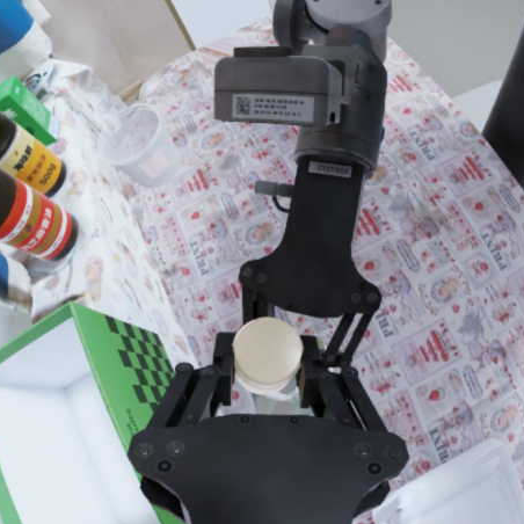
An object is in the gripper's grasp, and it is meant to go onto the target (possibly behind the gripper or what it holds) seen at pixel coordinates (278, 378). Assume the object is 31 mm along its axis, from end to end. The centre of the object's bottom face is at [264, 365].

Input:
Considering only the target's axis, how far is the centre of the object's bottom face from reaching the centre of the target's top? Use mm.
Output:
Can't tell exactly from nearly end-on: probably 3 to 24 mm. A side view would settle it.

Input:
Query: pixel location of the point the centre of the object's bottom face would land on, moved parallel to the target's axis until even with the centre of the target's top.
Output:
[269, 365]

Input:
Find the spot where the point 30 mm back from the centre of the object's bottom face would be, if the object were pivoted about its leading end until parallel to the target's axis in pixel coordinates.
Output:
[248, 363]

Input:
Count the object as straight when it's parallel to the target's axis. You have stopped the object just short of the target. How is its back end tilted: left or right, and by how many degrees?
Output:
Right, 15°

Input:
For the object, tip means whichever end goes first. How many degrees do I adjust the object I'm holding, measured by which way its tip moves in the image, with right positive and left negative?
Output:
15°

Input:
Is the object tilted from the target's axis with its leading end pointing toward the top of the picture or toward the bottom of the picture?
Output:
Down

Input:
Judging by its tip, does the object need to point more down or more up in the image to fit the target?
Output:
up

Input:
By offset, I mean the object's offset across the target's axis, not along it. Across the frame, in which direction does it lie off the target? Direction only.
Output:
left

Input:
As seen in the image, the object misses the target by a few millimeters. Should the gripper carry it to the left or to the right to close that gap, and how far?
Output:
To the right, 4.9 mm

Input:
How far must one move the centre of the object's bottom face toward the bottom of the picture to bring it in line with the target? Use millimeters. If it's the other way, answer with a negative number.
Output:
6.8

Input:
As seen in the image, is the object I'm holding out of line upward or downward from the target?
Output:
upward

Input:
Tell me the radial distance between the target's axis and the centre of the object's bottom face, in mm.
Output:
8.4 mm
